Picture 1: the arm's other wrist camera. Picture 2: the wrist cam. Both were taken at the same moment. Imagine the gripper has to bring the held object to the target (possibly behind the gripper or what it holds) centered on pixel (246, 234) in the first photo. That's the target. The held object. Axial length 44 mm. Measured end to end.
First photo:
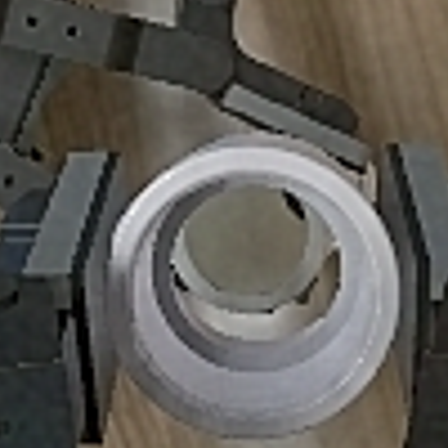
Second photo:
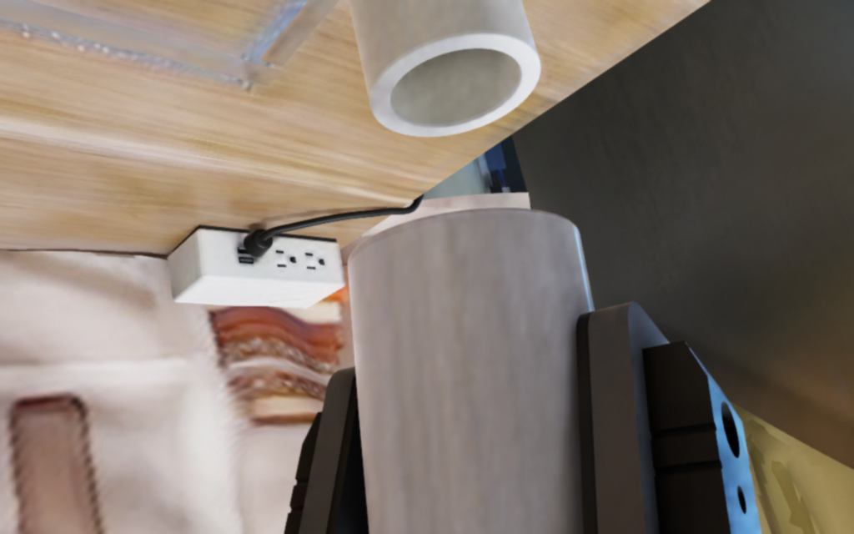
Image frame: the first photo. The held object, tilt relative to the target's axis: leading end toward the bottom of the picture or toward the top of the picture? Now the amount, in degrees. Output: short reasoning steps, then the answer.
Leading end at (260, 248)
30 mm back along its center line: (254, 278)
If it were straight, that would be at (232, 268)
The difference has a component of 9.6 px toward the bottom of the picture
At about 8.08 px/mm, that's 9.6 / 8.08 = 1.2 mm
Its back end leans asin(1.2 / 30) = 2° that way, so its leading end points toward the top of the picture
=> up, 2°

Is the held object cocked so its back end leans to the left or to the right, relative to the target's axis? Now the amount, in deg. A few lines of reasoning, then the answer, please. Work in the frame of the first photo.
Leading end at (260, 248)
30 mm back along its center line: (254, 278)
If it were straight, that would be at (232, 268)
The difference has a component of 21.7 px to the right
At about 8.06 px/mm, that's 21.7 / 8.06 = 2.7 mm
Its back end leans asin(2.7 / 30) = 5° that way, so its leading end points to the left
=> right, 5°

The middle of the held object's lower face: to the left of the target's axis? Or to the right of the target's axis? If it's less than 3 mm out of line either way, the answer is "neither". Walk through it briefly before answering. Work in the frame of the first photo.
Leading end at (260, 248), target at (246, 234)
Gap along the axis ≈ 24.7 mm
Pushed straight on, it lands at (276, 235)
Its miss has a component of 30.8 px to the right
Scale that way ≈ 6.0 px/mm
Offset = 30.8 / 6.0 = 5.1 mm
=> right

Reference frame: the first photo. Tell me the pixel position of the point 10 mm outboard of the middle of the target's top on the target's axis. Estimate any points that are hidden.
(238, 238)

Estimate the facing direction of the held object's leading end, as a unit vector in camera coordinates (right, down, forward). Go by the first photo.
[0.04, -0.10, 0.99]

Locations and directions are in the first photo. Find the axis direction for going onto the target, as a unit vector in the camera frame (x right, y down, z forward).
[0.13, -0.06, 0.99]

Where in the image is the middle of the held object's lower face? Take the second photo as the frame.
(462, 251)

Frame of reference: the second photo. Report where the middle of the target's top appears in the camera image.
(456, 92)

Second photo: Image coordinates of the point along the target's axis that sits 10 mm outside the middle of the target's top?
(470, 149)

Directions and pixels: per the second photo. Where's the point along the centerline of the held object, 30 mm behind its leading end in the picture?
(491, 462)

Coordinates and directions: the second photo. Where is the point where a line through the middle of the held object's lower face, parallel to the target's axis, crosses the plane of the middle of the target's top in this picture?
(428, 107)

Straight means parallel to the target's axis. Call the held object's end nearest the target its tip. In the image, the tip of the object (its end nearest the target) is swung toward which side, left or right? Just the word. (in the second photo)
right
